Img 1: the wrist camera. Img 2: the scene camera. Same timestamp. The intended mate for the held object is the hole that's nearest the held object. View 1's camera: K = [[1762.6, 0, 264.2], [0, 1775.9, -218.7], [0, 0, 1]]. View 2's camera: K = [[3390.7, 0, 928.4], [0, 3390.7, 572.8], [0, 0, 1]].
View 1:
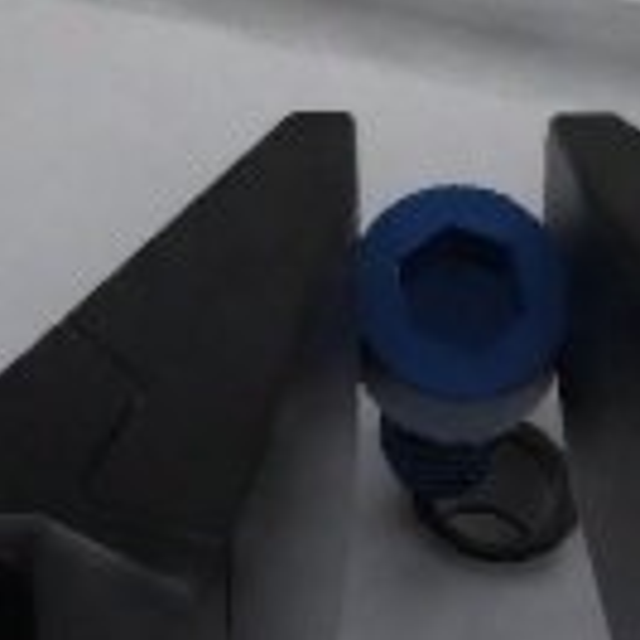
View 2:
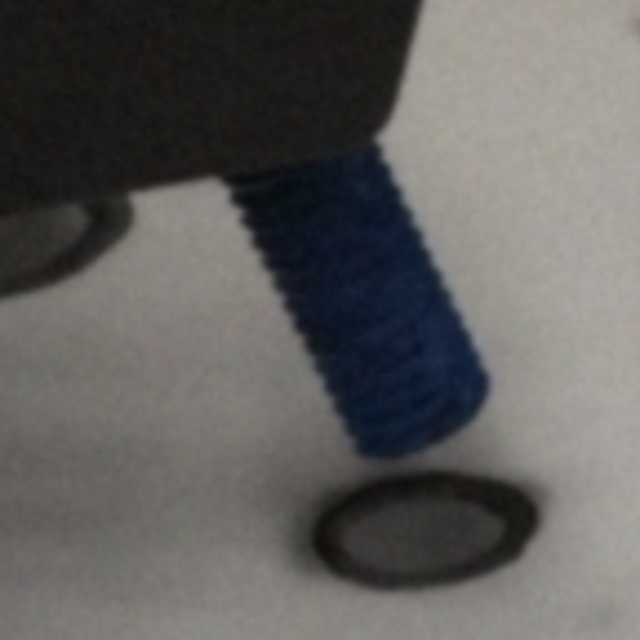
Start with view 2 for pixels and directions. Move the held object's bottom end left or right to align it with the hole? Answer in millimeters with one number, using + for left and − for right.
0.7
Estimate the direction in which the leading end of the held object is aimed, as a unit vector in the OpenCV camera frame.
[0.33, 0.80, 0.50]
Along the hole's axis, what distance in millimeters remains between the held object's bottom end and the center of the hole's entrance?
4.4 mm
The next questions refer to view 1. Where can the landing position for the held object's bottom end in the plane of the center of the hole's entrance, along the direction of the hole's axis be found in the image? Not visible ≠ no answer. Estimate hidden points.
(433, 476)
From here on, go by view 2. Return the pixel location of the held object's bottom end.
(424, 417)
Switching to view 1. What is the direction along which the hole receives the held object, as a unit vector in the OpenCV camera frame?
[-0.02, 0.82, 0.57]
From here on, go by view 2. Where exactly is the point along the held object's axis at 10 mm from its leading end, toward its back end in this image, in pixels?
(346, 257)
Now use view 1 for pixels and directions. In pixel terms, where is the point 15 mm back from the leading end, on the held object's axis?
(448, 365)
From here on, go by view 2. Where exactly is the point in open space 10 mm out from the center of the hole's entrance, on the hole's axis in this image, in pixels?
(406, 361)
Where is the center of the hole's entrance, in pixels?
(422, 528)
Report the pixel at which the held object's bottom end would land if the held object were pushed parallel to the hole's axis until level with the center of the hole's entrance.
(431, 488)
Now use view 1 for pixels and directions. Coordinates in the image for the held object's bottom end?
(437, 438)
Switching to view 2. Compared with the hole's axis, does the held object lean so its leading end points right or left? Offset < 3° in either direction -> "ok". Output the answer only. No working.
right
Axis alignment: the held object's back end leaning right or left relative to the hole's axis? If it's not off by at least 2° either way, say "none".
left
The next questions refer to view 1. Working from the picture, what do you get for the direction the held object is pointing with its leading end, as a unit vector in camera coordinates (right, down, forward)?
[0.03, 0.60, 0.80]
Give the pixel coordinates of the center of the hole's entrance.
(492, 485)
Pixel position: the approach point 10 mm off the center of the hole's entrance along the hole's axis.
(505, 396)
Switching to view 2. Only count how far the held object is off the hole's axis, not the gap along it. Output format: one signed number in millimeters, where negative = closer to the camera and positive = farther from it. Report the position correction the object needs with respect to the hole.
-4.1
